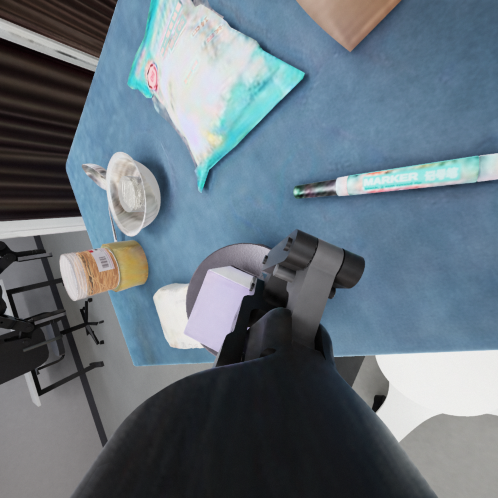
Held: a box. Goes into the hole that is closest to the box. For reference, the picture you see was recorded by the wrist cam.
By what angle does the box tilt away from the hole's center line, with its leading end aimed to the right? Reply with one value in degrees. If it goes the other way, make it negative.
11

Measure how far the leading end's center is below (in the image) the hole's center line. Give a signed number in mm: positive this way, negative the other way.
0.6

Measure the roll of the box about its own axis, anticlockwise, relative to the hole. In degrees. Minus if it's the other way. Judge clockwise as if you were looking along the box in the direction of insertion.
0

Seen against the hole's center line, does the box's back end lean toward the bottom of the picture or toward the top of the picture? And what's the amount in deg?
down, 8°

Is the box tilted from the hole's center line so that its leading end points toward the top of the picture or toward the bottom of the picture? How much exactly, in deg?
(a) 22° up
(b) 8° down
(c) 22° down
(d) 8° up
d
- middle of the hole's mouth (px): (244, 301)
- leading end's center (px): (243, 302)
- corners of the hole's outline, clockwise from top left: (231, 264), (280, 286), (258, 339), (207, 315)
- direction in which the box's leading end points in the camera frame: [0.23, 0.02, 0.97]
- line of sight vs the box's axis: 19°

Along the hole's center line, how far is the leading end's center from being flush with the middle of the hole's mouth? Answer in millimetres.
Hard to tell when looking along the axis: roughly 0 to 17 mm. A side view would settle it.
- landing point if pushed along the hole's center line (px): (244, 301)
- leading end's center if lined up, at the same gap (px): (243, 301)
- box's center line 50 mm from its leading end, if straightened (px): (238, 307)
